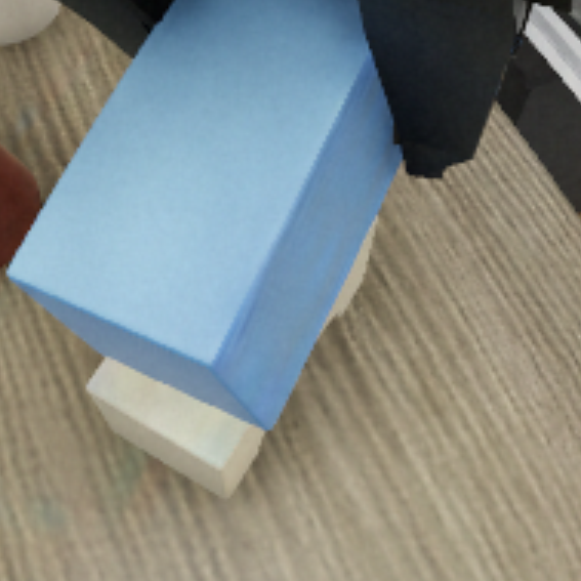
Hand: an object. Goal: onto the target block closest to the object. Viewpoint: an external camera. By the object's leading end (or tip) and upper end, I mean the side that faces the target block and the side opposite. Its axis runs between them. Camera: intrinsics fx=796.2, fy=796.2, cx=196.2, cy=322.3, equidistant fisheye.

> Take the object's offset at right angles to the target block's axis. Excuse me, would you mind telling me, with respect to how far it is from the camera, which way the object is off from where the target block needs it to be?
Too near the camera

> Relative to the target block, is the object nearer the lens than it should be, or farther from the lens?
Nearer

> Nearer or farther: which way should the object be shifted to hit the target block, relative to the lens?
Farther

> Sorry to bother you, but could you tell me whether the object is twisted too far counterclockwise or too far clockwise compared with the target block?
Counterclockwise

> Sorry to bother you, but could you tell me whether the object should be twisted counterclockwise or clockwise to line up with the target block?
Clockwise

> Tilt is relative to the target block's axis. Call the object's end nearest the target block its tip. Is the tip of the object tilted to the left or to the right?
The tip is tilted to the right.

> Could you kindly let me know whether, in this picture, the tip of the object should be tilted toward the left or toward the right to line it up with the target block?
The tip should be tilted toward the left.

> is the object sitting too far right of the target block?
yes
